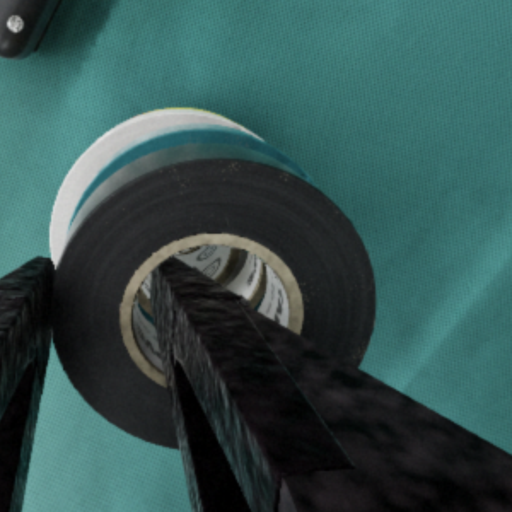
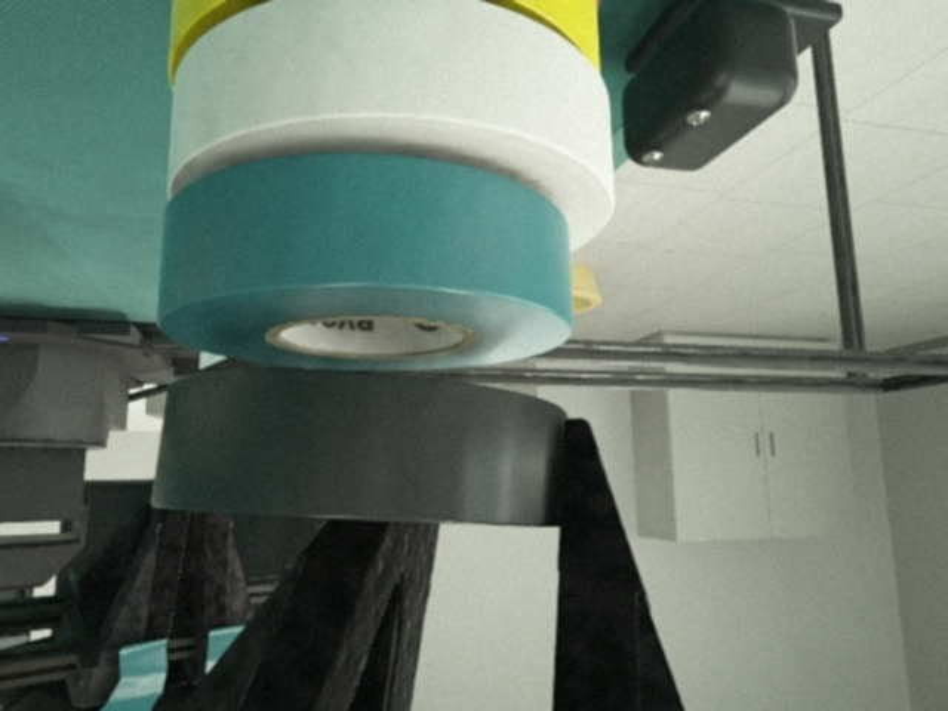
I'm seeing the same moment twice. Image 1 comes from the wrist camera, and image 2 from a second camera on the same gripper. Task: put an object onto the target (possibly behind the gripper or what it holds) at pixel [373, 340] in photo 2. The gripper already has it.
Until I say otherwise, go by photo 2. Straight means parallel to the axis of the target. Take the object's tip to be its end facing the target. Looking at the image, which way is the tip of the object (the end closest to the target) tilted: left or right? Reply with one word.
right
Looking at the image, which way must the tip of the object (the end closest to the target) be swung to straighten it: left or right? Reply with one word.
left
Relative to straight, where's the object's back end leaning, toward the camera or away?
It's leaning toward the camera.
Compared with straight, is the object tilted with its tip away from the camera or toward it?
It's tilted with its tip away from the camera.
